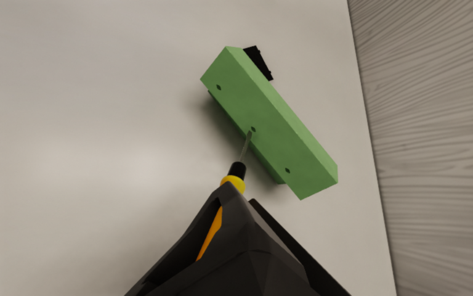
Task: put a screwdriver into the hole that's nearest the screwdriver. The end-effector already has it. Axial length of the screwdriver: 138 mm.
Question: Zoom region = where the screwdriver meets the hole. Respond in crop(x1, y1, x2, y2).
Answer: crop(200, 80, 300, 180)
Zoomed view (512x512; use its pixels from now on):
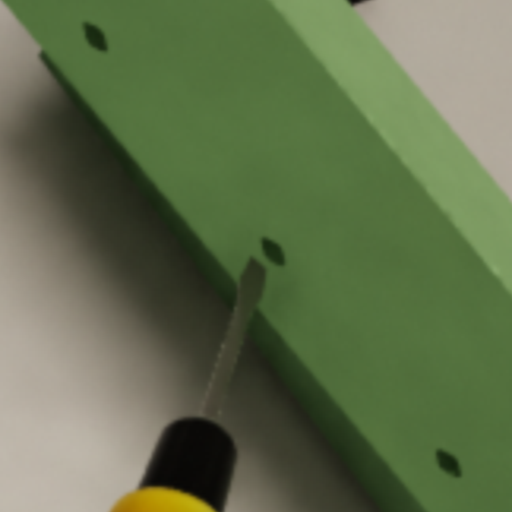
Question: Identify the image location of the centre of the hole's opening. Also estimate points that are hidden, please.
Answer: (273, 252)
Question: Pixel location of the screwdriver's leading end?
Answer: (259, 263)
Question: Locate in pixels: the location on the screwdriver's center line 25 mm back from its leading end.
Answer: (231, 347)
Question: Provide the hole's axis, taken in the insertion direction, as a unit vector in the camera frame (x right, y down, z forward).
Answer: [0.40, -0.37, 0.84]
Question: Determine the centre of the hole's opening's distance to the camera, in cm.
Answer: 19.5 cm
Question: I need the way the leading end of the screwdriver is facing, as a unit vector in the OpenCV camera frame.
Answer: [0.23, -0.61, 0.76]
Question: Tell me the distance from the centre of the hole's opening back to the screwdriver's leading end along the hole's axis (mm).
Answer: 6.6
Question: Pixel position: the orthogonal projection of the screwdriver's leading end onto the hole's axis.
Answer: (261, 262)
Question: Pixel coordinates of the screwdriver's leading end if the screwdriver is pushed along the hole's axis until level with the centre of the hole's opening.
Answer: (271, 252)
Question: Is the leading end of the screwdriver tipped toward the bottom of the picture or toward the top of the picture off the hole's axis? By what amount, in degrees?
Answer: 15° up
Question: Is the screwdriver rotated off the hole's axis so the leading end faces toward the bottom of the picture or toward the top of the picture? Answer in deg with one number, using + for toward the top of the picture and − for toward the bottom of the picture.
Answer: +15
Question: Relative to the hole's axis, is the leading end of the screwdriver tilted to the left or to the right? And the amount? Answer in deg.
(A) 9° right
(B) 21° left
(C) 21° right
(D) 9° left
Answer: D
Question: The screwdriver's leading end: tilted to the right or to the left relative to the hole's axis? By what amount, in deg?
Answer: 9° left
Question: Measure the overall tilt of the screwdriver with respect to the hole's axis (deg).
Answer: 17
